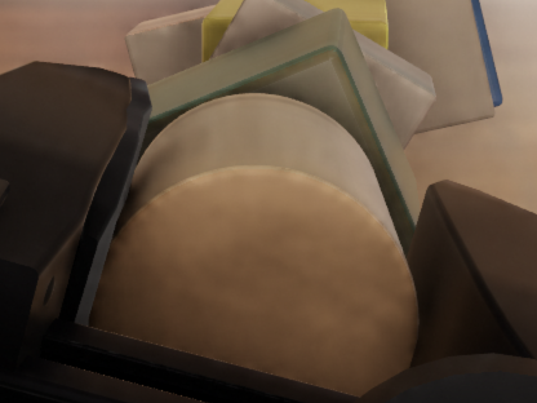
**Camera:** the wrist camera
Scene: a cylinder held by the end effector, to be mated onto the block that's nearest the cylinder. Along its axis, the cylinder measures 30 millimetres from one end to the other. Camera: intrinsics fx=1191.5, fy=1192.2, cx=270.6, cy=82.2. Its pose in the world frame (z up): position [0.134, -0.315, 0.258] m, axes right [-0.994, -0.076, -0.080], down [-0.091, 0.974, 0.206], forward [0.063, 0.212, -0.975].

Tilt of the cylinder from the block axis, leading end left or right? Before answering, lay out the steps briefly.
Leading end at [254, 217]
30 mm back along its center line: [253, 325]
If it were straight, that would be at [220, 329]
The difference has a component of 30.4 px right
At about 11.86 px/mm, that's 30.4 / 11.86 = 2.6 mm
Its rear end leans asin(2.6 / 30) = 5° that way, so its leading end points left
=> left
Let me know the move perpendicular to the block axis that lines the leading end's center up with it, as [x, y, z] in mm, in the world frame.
[-0.2, -0.4, 0.0]
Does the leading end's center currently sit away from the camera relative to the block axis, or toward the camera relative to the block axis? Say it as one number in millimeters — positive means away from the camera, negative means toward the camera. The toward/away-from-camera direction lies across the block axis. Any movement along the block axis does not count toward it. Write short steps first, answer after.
Leading end at [254, 217], block at [258, 205]
Gap along the axis ≈ 3.0 mm
Pushed straight on, it lands at [256, 209]
Its miss has a component of 3.5 px away from the camera
Scale that way ≈ 8.56 px/mm
Offset = 3.5 / 8.56 = 0.4 mm
=> +0.4
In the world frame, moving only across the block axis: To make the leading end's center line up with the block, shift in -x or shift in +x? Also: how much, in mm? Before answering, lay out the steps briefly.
Move right ≈ 0.1 mm, along [-0.98, 0.20, 0.00]
Move away from the camera ≈ -0.4 mm, along [0.20, 0.98, 0.00]
x: 0.1 × -0.98 + -0.4 × 0.2 = -0.2 mm
=> -x, 0.2 mm
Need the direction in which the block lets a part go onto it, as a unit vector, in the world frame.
[0.00, 0.00, -1.00]
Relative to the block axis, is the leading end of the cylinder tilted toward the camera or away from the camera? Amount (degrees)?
away, 2°
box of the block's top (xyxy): [86, 43, 431, 358]
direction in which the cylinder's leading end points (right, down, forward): [-0.01, -0.19, 0.98]
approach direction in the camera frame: [0.08, -0.21, 0.98]
